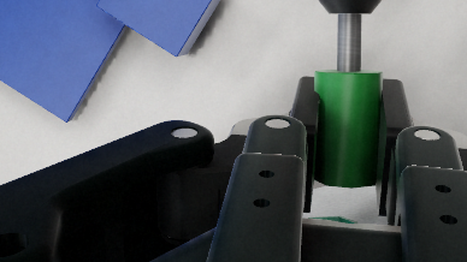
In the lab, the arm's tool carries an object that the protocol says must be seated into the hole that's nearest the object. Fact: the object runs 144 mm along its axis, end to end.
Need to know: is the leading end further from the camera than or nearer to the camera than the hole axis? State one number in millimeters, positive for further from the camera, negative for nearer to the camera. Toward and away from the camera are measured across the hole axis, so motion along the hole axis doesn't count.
+3.1

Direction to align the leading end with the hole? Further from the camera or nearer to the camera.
Nearer

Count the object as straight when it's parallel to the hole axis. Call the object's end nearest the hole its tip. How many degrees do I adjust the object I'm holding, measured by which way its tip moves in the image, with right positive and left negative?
9°

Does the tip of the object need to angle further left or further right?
Further right
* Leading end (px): (347, 180)
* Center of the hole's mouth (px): (312, 229)
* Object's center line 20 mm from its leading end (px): (348, 102)
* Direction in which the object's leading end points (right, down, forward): [-0.01, 1.00, 0.08]
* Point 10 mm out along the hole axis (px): (306, 191)
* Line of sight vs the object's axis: 77 degrees
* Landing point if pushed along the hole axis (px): (353, 220)
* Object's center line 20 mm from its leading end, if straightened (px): (335, 103)
